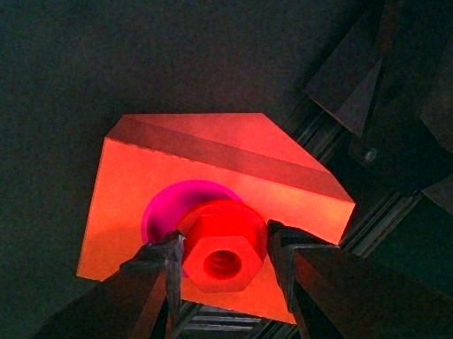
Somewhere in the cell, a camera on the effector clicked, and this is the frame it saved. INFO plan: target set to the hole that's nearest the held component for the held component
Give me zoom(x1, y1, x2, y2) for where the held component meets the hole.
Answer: zoom(60, 30, 340, 310)
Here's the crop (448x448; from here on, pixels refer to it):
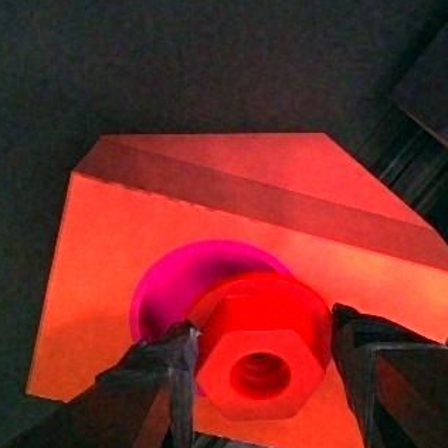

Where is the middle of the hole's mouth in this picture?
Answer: [219, 322]

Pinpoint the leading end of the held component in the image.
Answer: [257, 335]

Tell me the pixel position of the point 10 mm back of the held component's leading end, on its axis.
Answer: [259, 365]

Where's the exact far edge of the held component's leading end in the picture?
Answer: [255, 394]

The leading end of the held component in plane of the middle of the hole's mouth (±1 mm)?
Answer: no

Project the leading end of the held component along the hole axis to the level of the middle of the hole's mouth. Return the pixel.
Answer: [256, 312]

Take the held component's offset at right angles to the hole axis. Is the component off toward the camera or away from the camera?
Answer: toward the camera

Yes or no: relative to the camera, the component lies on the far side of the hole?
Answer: No

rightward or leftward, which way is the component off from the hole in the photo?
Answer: rightward

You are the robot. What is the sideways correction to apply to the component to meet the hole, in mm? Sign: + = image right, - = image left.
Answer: -9 mm

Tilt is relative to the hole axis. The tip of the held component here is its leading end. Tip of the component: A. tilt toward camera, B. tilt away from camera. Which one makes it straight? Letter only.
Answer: B

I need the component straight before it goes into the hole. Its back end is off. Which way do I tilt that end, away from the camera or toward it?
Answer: Toward the camera.
